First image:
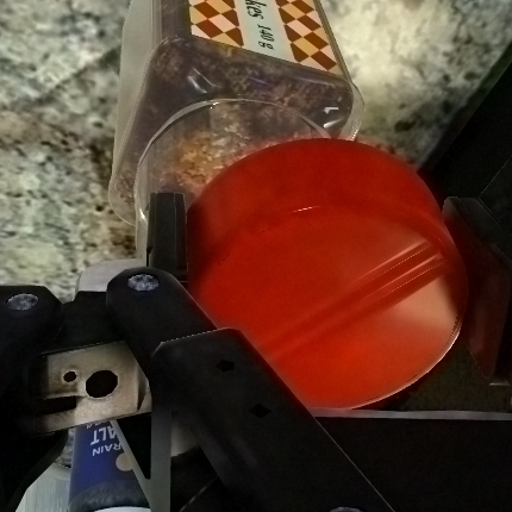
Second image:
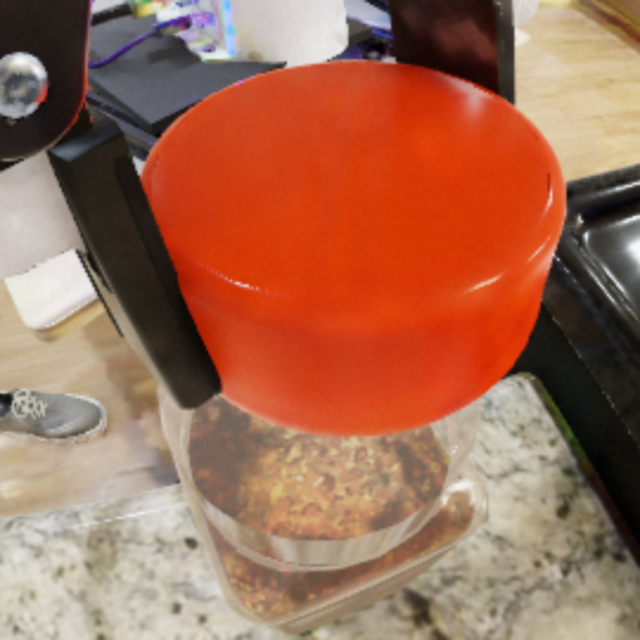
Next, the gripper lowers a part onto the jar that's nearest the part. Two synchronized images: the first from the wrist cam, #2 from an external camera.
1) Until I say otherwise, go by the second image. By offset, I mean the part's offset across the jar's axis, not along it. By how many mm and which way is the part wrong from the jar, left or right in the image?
4 mm right

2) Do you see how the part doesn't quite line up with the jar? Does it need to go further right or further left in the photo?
It needs to go further left.

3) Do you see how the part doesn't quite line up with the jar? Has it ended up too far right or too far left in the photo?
It's ended up too far right.

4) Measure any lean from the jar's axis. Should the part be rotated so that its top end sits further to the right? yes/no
yes

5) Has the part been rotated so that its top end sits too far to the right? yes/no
no

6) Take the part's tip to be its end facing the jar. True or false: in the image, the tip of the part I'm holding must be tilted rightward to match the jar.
False

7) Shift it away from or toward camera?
Toward

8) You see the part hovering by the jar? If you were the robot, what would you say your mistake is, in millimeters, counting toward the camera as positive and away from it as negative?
-14 mm

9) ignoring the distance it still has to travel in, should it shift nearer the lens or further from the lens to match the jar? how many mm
nearer the lens, 14 mm

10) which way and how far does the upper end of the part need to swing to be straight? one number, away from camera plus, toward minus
-3°

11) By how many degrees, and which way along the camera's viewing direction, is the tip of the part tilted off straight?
3° toward the camera
